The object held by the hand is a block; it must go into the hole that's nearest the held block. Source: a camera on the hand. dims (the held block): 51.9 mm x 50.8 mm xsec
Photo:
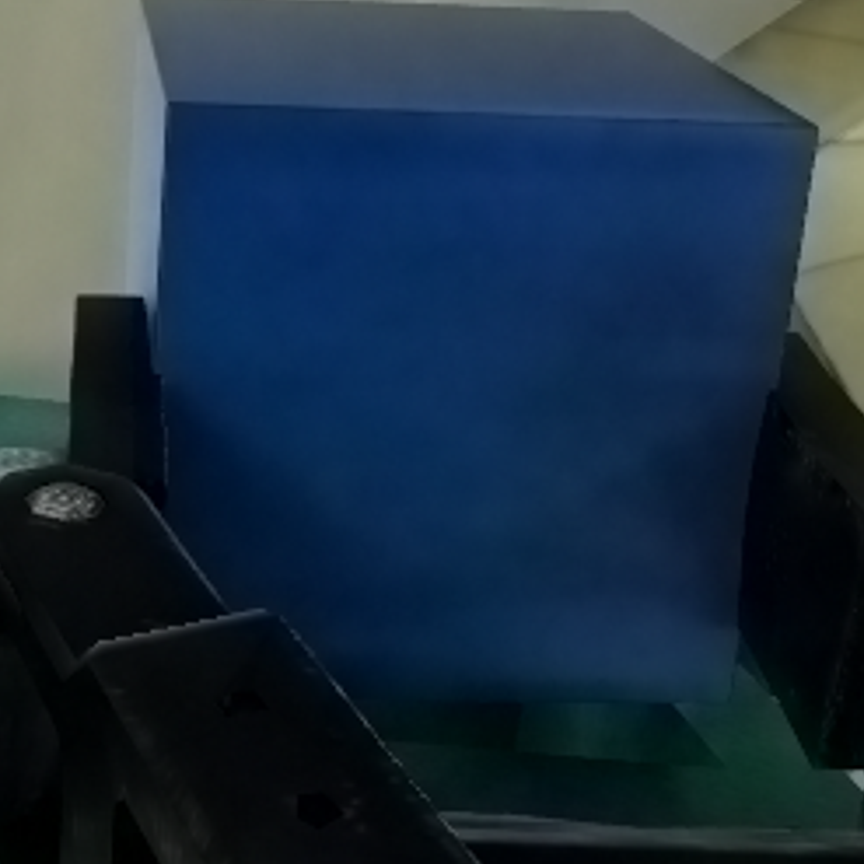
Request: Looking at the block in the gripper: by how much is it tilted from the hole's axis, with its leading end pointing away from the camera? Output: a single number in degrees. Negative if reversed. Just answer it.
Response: 7.8
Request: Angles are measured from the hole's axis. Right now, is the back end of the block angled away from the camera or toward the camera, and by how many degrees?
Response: Toward the camera, 7.8 degrees
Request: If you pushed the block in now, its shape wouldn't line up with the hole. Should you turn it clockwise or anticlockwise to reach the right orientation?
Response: Turn it anticlockwise.
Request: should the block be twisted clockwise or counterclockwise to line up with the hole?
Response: counterclockwise
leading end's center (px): (387, 565)
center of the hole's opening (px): (372, 625)
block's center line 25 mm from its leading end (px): (409, 328)
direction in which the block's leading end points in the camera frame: [-0.05, 0.96, 0.29]
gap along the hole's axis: 6.6 mm
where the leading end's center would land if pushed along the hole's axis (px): (377, 627)
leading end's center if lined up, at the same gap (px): (382, 563)
